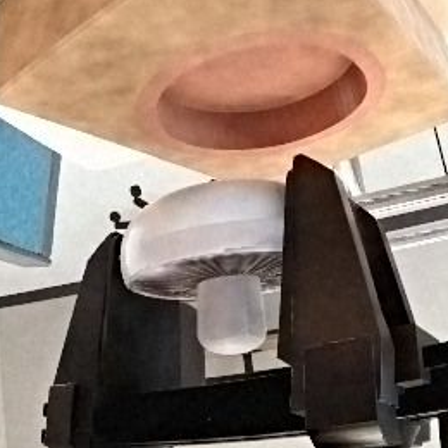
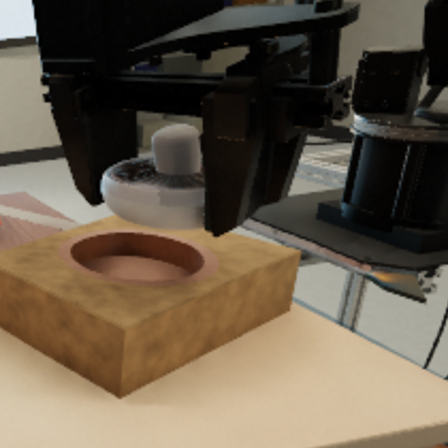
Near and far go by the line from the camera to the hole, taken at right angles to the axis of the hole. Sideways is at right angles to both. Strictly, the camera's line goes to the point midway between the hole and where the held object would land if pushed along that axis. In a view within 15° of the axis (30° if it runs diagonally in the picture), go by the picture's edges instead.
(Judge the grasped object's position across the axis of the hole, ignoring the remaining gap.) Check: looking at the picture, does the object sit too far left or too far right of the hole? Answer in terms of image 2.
Too far right
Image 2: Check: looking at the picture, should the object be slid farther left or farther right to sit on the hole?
Farther left
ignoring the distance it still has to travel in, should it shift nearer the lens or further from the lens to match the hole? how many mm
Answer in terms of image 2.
further from the lens, 8.5 mm
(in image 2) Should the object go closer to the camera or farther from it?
Farther
